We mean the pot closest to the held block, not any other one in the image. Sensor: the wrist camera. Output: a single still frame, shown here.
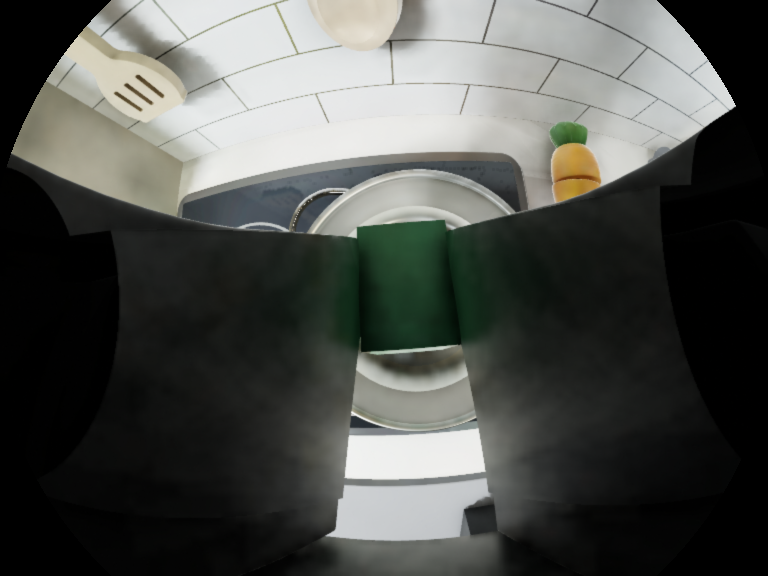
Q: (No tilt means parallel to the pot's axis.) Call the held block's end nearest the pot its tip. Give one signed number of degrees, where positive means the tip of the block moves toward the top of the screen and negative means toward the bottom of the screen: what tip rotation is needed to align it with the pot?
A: 15
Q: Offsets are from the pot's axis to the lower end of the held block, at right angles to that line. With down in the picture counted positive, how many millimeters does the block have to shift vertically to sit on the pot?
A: -1 mm
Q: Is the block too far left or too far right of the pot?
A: left
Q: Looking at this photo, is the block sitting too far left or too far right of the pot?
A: It's sitting too far left.
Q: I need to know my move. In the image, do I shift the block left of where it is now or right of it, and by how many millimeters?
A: Right of it, 7 mm
